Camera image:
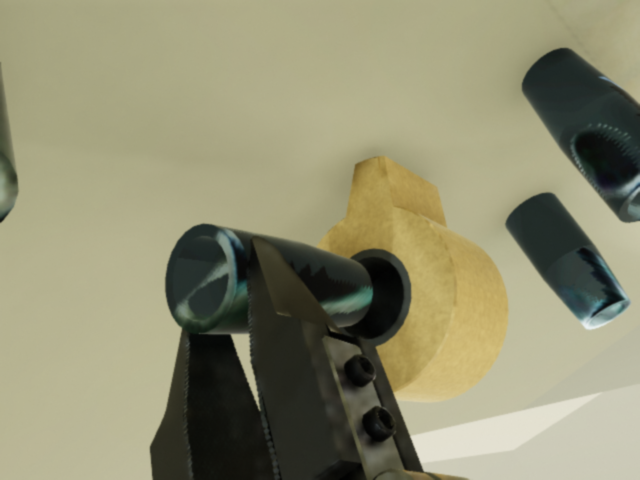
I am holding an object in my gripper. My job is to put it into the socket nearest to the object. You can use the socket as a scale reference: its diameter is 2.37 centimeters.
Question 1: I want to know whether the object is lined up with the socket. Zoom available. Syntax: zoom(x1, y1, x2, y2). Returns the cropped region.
zoom(120, 90, 460, 430)
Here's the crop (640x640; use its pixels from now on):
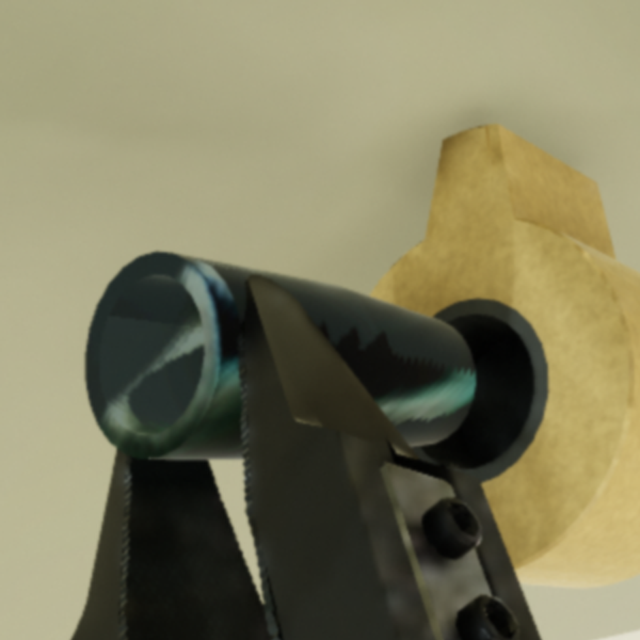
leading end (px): (423, 381)
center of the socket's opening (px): (467, 390)
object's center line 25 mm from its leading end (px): (309, 369)
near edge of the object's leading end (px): (475, 395)
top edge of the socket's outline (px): (488, 314)
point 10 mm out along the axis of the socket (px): (427, 379)
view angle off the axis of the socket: 36.9°
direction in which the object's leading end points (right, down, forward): [0.63, 0.12, 0.77]
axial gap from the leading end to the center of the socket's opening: 7.8 mm
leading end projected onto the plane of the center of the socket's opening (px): (454, 389)
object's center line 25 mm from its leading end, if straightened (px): (308, 348)

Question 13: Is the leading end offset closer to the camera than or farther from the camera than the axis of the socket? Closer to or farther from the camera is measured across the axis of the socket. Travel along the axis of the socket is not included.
farther

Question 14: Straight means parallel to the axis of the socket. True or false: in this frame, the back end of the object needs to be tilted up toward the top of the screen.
True

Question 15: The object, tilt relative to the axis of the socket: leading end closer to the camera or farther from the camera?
farther

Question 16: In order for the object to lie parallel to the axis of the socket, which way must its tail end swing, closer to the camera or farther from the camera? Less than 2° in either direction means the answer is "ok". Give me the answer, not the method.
farther
